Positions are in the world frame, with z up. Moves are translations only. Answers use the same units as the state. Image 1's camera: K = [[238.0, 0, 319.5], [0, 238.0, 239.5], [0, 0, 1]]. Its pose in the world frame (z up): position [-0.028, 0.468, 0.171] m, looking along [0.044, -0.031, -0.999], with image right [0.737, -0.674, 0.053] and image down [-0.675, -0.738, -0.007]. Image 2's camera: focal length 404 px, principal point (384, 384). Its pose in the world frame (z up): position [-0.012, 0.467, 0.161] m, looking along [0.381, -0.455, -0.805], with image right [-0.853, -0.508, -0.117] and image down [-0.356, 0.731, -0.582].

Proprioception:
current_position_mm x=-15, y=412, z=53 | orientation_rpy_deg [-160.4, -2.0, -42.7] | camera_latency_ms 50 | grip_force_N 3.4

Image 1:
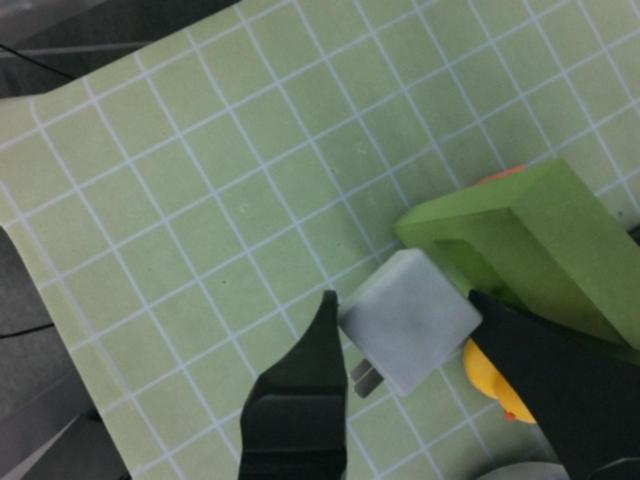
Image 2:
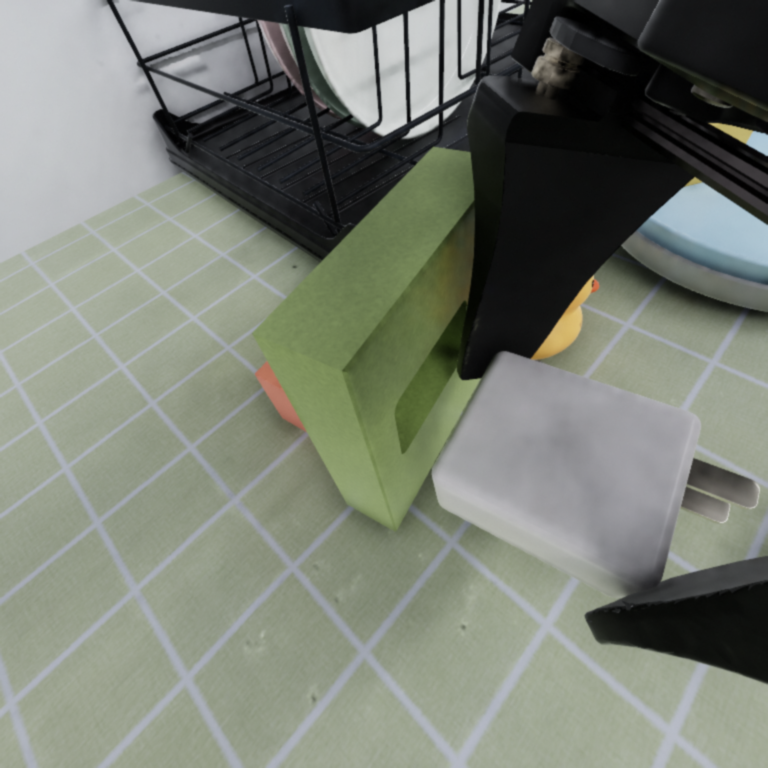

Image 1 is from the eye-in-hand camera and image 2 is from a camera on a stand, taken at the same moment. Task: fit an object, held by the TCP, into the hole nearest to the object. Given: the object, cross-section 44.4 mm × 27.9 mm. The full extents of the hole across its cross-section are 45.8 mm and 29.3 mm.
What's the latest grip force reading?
3.4 N
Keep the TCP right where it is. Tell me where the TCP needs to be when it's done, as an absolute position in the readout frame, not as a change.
x=-15, y=412, z=53
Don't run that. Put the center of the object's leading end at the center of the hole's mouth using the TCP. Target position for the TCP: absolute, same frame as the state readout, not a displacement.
x=-1, y=403, z=58
